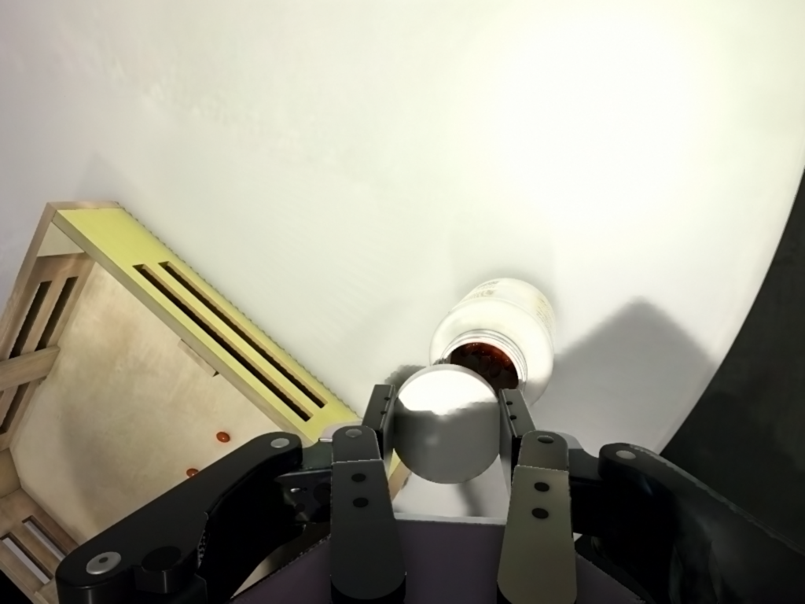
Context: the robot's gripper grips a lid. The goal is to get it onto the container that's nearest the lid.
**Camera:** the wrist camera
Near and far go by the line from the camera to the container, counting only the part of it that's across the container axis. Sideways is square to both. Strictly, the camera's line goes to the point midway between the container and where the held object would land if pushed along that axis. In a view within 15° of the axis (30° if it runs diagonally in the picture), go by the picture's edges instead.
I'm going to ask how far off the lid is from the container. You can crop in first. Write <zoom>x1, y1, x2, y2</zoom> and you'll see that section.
<zoom>380, 290, 580, 490</zoom>
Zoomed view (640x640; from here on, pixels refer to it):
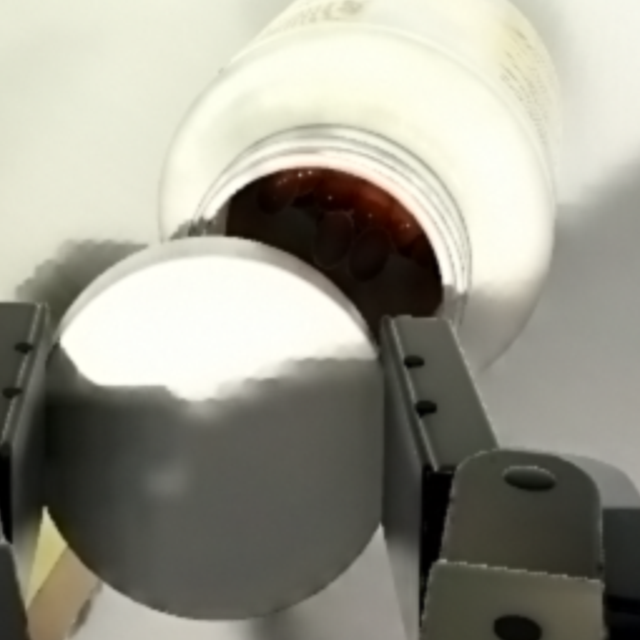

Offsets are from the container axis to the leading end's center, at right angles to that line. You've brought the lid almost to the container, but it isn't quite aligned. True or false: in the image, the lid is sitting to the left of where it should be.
True

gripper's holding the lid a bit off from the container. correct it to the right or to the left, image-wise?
to the right

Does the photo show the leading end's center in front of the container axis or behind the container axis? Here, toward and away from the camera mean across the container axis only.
Behind

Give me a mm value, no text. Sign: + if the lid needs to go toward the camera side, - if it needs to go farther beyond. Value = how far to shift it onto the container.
7.7

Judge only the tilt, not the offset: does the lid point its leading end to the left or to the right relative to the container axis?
Left

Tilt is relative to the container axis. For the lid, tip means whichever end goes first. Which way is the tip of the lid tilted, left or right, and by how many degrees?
Left, 8 degrees

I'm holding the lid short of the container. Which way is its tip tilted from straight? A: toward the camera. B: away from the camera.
B

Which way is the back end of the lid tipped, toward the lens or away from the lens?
Toward the lens
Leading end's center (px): [213, 411]
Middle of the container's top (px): [316, 285]
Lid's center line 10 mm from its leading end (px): [213, 436]

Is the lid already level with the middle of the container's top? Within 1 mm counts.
No
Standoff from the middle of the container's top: 28.9 mm
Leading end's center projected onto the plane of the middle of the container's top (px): [263, 319]
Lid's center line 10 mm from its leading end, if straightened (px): [191, 450]
